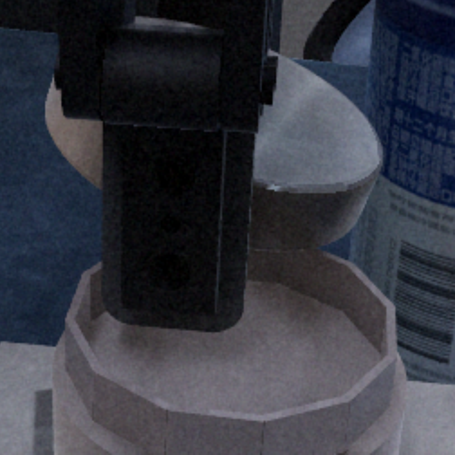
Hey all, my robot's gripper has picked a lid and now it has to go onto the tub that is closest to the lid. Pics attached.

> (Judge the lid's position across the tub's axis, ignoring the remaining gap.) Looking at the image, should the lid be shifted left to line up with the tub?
No
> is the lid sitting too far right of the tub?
no
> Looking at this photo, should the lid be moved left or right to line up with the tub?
It should be moved right.
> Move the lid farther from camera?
No
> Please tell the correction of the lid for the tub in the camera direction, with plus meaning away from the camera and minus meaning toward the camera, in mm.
-33.1 mm
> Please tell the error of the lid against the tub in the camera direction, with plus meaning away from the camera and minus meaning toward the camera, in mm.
+33.1 mm
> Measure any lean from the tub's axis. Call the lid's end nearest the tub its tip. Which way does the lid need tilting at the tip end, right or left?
Right
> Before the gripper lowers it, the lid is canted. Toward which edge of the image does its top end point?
Right
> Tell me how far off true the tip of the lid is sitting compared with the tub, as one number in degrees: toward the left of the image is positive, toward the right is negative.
17°
